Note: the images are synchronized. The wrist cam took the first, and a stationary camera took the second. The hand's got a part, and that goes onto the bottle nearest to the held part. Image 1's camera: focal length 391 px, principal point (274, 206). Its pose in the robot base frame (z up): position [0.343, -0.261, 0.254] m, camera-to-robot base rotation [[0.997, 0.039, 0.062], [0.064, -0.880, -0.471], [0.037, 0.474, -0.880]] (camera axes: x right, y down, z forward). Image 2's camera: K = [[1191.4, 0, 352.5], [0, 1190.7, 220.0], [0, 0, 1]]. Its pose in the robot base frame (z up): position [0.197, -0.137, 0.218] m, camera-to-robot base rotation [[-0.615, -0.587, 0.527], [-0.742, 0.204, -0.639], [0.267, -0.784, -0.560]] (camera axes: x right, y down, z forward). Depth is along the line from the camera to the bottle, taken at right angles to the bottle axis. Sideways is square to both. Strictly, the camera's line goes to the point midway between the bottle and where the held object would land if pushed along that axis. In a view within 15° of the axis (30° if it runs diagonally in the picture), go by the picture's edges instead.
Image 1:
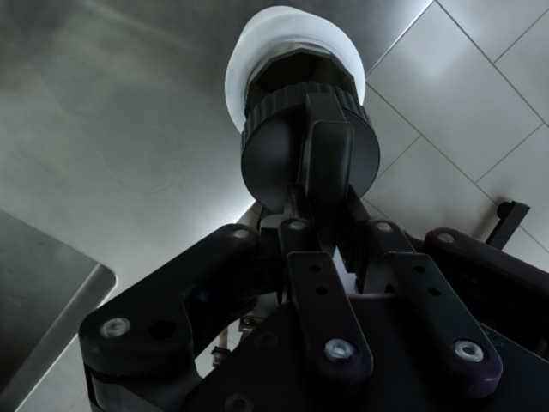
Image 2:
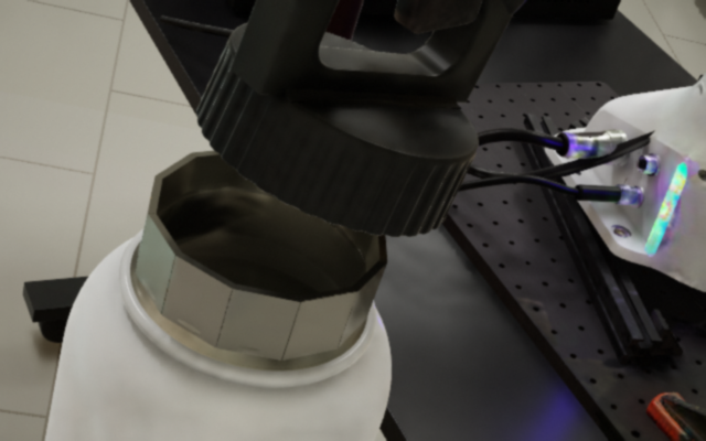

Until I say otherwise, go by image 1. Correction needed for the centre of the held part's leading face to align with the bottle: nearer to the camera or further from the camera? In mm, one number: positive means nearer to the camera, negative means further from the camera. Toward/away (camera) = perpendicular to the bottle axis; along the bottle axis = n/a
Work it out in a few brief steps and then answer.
Image 1: leading end at (306, 144), bottle at (302, 110)
Image 2: leading end at (323, 160), bottle at (271, 218)
Let g be the gap along the axis, d the offset away from image 1's camera, and s the offset to the right in image 1
s ≈ -4.0 mm
In image 1 it looks 17.4 mm out along the axis: 0.27 g + 0.96 d + 0.03 s = 17.4
In image 2 it looks 17.9 mm out along the axis: 0.82 g + 0.54 d + 0.2 s = 17.9
Solving: g = 13.2 mm, d = 14.5 mm
=> 14.5

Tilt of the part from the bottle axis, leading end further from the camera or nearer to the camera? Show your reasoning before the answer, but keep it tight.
If it were straight, the part would be seen about 21° from end-on
It's seen about 32° from end-on
Its tail end leans 32 - 21 = 11° further from the camera, so its leading end points nearer to the camera
=> nearer
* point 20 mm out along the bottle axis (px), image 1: (306, 120)
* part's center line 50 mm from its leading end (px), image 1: (317, 205)
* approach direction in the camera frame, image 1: [-0.04, -0.47, 0.88]
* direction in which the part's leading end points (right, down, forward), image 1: [-0.04, -0.64, 0.76]
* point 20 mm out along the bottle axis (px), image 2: (290, 154)
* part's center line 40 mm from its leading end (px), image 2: (388, 22)
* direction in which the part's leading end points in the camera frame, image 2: [-0.40, 0.82, 0.41]
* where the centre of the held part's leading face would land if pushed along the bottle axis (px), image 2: (310, 202)
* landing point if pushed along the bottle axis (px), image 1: (303, 136)

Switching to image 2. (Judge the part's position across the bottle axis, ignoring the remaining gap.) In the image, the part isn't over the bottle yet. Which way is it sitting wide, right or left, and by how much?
Right, 8.4 mm

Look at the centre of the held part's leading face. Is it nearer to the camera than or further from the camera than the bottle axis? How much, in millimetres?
further, 12.4 mm

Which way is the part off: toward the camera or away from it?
Away from the camera, 12.4 mm.
